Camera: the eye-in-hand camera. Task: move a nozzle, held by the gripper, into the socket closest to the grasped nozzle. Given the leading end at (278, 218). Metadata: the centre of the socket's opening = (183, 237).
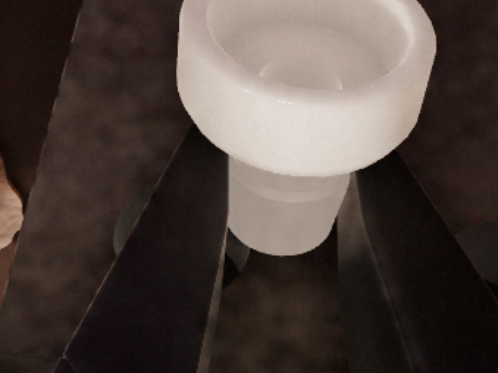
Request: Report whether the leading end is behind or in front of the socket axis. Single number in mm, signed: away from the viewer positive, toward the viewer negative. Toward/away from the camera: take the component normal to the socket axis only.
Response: -1.4
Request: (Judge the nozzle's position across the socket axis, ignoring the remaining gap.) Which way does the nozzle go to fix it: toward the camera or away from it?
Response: Away from the camera, 1.4 mm.
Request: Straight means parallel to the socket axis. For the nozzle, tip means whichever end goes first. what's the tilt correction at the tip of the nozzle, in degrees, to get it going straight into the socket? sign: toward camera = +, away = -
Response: -16°
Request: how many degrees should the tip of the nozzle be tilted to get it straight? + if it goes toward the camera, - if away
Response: -16°
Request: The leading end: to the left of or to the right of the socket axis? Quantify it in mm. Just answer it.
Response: right, 10.8 mm
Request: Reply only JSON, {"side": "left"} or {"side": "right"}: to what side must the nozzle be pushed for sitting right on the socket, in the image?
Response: {"side": "left"}
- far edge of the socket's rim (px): (191, 177)
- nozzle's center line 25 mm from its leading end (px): (306, 46)
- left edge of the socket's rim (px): (114, 230)
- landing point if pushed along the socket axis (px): (270, 256)
